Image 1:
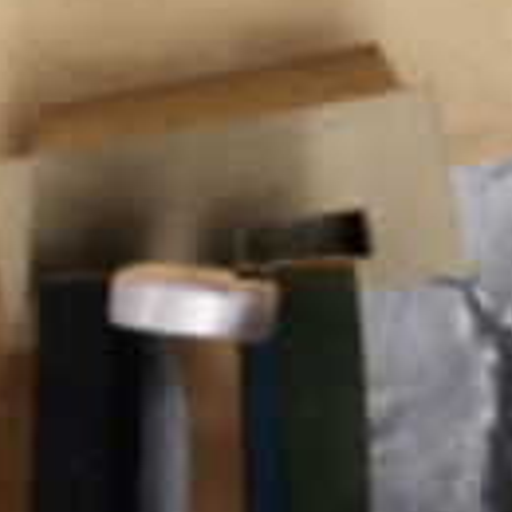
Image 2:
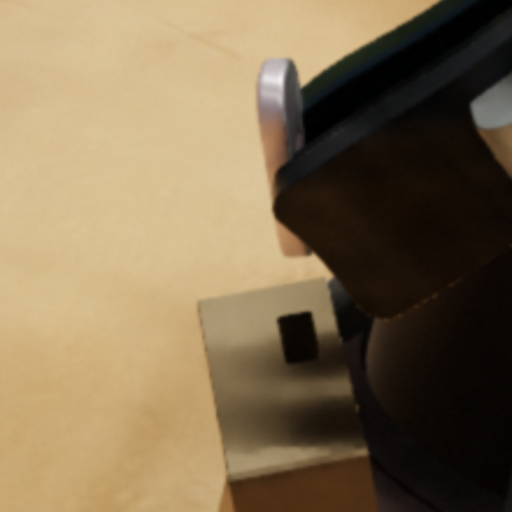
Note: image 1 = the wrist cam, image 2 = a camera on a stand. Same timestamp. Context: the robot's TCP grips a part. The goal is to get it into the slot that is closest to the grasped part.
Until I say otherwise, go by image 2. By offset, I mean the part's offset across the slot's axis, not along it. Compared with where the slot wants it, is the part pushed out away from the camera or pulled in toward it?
Pulled in
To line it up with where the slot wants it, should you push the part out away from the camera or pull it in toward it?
Push out
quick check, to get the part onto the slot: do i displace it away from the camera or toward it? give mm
away from the camera, 7.0 mm
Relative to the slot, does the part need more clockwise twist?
No.
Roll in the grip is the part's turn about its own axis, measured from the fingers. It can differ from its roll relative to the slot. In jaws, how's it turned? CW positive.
+10.2°
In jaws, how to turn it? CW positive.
-10.2°
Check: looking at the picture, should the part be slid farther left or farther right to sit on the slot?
Farther left
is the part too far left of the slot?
no
